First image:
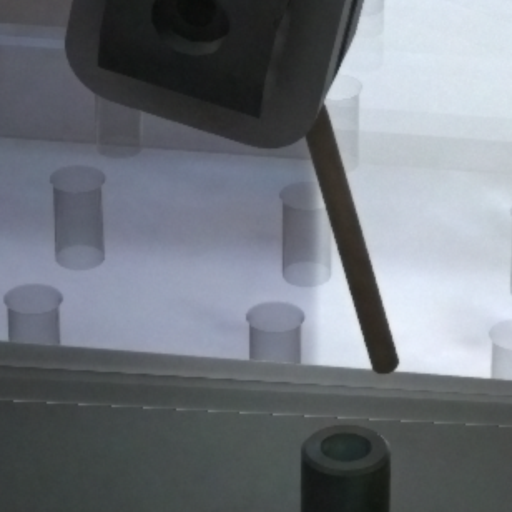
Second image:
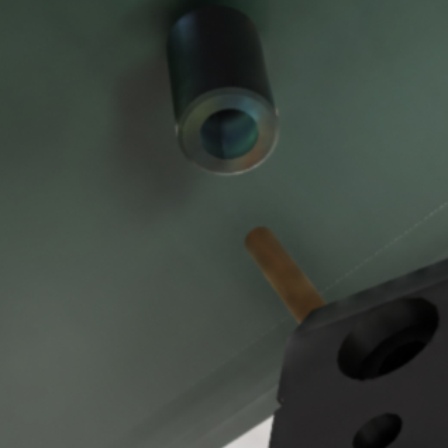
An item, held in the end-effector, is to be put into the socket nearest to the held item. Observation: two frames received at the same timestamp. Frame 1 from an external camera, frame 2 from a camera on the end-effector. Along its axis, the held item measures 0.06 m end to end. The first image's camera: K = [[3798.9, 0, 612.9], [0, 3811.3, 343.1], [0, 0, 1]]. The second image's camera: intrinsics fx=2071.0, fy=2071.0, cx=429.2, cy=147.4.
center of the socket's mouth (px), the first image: (346, 447)
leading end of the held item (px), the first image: (386, 367)
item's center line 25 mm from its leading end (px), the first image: (317, 127)
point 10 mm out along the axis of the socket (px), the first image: (347, 351)
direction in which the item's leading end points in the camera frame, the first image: [0.21, 0.83, 0.53]
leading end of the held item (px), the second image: (258, 240)
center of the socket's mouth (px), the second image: (229, 134)
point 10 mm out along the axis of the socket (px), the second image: (241, 204)
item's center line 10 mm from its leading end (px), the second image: (298, 293)
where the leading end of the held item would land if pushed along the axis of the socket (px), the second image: (253, 210)
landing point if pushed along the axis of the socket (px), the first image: (385, 406)
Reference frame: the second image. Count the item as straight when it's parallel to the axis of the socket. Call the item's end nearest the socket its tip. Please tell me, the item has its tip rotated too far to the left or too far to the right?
Too far to the left.
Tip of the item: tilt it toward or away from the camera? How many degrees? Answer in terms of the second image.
Toward, 8°
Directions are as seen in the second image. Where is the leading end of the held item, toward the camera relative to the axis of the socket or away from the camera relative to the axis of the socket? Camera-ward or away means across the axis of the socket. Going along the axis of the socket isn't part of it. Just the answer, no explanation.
away
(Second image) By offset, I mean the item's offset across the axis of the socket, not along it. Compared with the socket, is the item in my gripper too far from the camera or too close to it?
It's too far from the camera.
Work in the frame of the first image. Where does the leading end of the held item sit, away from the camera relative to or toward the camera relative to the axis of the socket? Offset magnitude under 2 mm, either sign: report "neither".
away
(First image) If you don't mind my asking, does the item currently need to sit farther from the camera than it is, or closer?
closer
